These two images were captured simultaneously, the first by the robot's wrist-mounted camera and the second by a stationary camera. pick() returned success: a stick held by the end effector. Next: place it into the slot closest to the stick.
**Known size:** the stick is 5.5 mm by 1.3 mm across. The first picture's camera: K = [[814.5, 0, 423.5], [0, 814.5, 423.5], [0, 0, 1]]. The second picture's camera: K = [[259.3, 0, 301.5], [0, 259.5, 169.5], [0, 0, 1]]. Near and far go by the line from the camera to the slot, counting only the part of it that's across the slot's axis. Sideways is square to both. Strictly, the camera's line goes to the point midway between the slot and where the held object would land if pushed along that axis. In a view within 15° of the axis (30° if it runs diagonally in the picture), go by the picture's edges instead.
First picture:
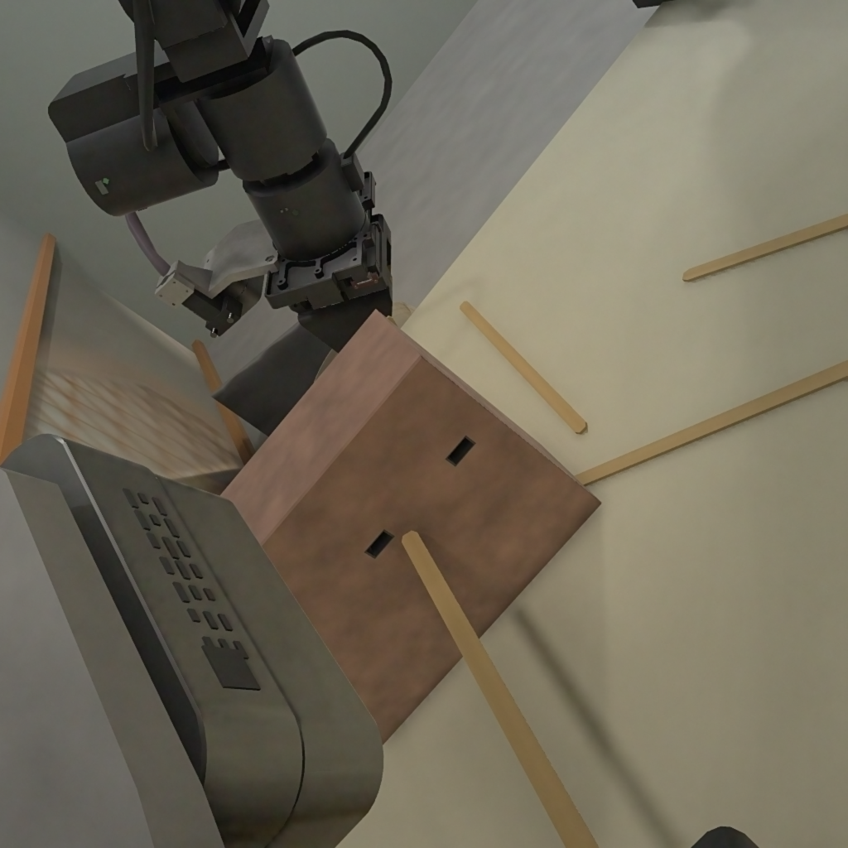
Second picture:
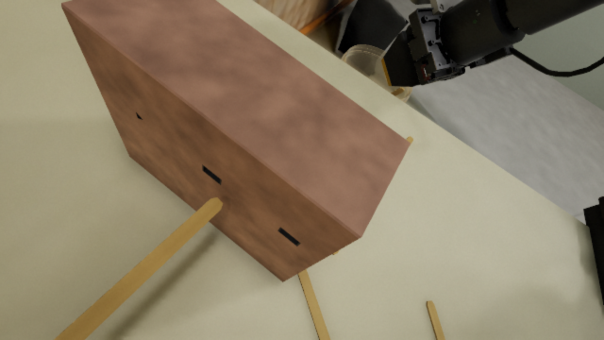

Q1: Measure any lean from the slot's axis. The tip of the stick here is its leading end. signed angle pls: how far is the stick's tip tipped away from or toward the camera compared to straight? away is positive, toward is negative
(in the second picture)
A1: -2°
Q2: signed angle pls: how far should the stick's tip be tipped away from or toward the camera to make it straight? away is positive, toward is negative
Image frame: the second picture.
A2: +2°
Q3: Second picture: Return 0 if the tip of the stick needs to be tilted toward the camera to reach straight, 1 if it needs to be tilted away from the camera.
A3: 1
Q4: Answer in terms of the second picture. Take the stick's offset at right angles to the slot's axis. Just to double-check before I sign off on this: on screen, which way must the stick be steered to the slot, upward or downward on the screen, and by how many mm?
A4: Upward, 9.1 mm
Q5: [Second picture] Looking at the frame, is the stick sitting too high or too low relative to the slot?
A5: Too low
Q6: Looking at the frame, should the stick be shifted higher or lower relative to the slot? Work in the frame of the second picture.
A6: Higher
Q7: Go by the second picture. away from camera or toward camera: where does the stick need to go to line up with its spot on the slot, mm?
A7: away from camera, 0.7 mm
